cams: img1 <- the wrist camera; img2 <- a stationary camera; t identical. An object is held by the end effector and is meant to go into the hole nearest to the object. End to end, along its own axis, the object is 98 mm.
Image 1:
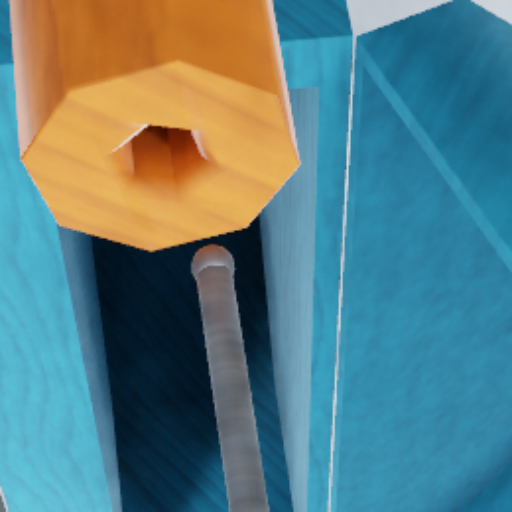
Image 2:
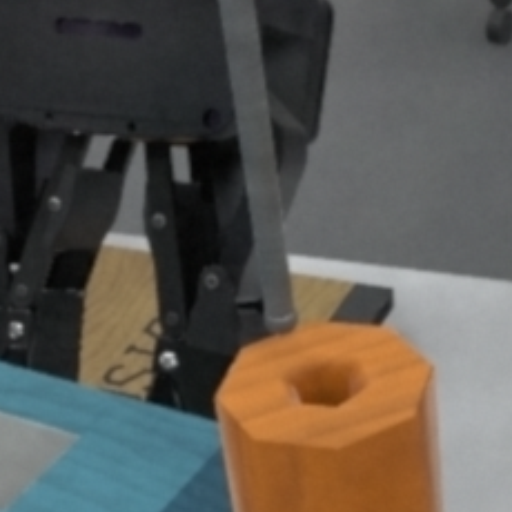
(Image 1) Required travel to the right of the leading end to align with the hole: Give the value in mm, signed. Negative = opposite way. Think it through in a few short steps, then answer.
Leading end at [210, 249], hole at [163, 164]
Gap along the axis ≈ 7.6 mm
Pushed straight in, it lands at [201, 179]
Its miss has a component of 35.2 px to the right
Scale that way ≈ 11.73 px/mm
Offset = 35.2 / 11.73 = 3.0 mm
Answer: -3.0
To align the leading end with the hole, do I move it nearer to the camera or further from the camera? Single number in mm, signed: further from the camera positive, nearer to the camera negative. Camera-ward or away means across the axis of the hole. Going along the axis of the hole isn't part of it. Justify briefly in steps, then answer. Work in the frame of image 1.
Image 1: leading end at [210, 249], hole at [163, 164]
Image 2: leading end at [283, 332], hole at [324, 380]
Let g be the gap along the axis, d the offset away from image 1's camera, and s the offset to the right in image 1
s ≈ 3.0 mm
In image 1 it looks 7.3 mm out along the axis: 0.75 g + 0.66 d - 0.01 s = 7.3
In image 2 it looks -3.6 mm across the axis (right is positive): -0.86 d - 0.52 s = -3.6
Solving: g = 7.7 mm, d = 2.4 mm
Answer: -2.4
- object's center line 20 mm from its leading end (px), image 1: [240, 452]
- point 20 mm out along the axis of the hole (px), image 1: [187, 359]
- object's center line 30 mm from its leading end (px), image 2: [245, 62]
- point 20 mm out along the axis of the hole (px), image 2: [305, 217]
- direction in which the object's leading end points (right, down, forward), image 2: [0.12, 0.78, 0.62]
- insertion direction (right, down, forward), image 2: [0.11, 0.78, 0.61]
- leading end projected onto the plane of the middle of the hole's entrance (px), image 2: [291, 391]
